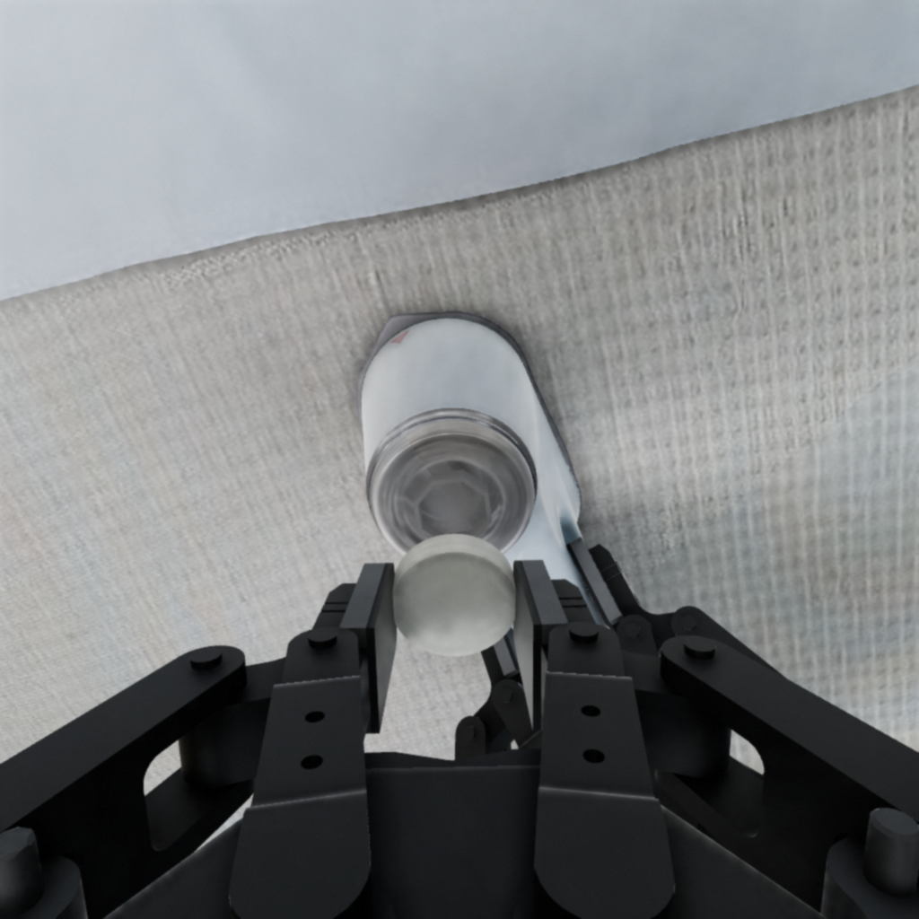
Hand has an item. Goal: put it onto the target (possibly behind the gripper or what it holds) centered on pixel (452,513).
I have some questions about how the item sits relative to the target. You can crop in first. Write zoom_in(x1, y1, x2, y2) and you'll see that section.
zoom_in(300, 390, 590, 680)
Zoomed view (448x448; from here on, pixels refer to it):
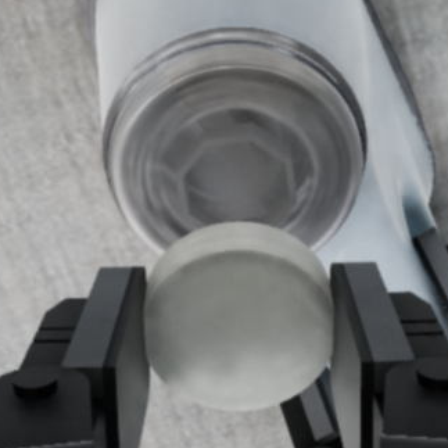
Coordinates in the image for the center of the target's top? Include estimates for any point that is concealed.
(236, 189)
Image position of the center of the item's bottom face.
(238, 303)
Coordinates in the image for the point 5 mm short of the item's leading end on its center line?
(238, 322)
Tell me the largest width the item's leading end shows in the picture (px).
188 px
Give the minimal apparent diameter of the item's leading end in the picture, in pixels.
157 px
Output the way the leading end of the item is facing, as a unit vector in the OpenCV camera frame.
[-0.02, -0.40, 0.92]
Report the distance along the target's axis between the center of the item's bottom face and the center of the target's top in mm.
41.1 mm
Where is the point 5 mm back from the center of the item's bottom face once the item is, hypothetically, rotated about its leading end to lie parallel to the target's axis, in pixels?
(239, 322)
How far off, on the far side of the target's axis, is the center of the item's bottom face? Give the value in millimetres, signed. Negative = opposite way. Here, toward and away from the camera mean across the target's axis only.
-1.7
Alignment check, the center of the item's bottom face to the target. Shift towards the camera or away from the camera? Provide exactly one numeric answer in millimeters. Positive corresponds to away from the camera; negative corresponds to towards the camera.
1.7
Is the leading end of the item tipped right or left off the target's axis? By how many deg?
Right, 0.4 degrees
